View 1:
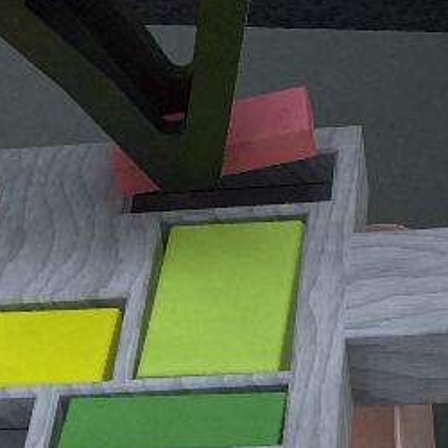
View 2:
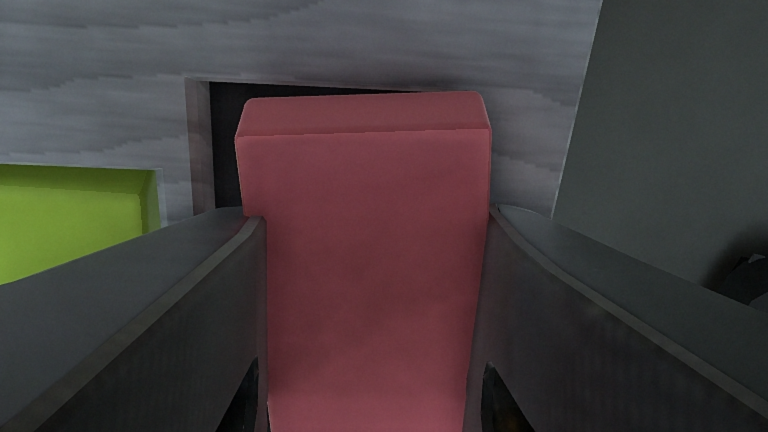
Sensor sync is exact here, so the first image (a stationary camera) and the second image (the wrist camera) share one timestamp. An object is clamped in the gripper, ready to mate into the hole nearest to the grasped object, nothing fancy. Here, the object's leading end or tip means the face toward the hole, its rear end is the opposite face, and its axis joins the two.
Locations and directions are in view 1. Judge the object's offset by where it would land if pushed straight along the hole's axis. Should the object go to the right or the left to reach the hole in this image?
The right
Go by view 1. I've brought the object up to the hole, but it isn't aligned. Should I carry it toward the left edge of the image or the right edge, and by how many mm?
The right edge, 1.5 mm
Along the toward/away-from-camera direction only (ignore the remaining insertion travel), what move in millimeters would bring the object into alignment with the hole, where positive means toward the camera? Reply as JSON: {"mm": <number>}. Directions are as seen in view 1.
{"mm": 5.2}
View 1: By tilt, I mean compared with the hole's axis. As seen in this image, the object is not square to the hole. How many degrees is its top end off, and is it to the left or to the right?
6 degrees, to the left
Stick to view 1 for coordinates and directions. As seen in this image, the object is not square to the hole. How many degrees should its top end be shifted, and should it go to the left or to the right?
6 degrees, to the right
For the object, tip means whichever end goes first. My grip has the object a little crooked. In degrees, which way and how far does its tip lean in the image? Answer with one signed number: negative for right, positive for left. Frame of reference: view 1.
-6°
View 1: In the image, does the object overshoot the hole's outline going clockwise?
No.
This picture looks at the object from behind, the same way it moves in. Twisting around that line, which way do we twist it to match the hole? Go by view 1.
Clockwise.
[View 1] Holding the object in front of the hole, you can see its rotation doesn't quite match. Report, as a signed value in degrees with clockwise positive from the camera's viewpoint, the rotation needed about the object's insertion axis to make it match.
+6 degrees
